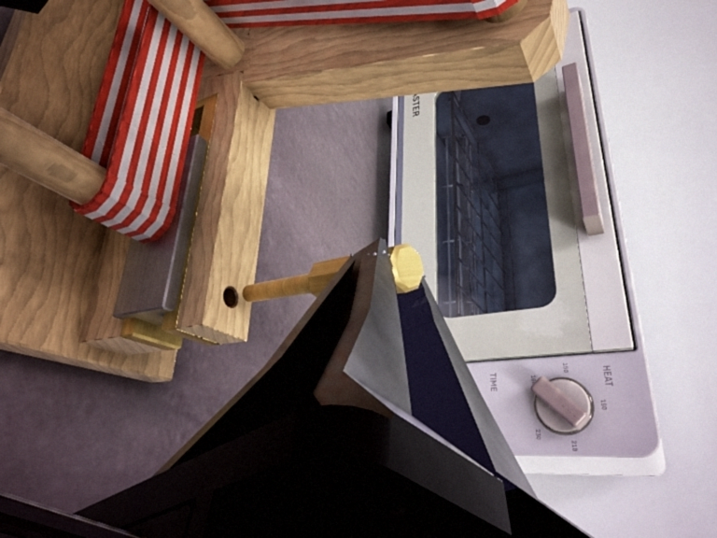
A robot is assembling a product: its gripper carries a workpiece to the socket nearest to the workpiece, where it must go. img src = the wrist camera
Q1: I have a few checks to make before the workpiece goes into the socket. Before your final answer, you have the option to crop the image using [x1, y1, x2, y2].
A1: [220, 210, 340, 330]
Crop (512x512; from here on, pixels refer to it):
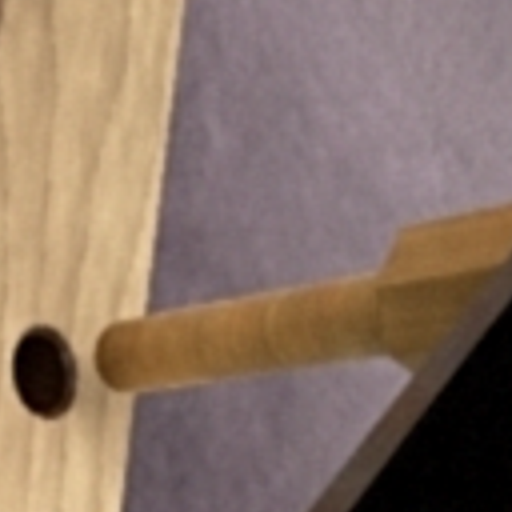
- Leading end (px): (117, 358)
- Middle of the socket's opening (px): (46, 372)
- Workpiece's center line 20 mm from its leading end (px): (255, 335)
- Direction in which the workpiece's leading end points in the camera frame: [-0.67, 0.12, 0.73]
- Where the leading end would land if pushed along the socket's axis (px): (78, 364)
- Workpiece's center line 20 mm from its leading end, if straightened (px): (317, 324)
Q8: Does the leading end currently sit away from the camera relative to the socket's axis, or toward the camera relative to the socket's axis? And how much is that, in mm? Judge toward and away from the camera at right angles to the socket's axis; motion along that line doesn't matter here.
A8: 4 mm away
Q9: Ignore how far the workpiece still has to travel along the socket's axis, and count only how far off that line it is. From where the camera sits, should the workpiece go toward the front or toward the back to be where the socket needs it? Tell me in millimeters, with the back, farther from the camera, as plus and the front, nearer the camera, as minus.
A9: -4 mm
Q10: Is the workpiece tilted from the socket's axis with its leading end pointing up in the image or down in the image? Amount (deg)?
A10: 0°
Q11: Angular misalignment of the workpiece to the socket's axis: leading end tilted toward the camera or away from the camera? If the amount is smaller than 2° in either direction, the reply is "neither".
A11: Away
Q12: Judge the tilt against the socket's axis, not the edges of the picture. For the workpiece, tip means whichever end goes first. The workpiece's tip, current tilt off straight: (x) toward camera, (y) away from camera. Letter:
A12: y
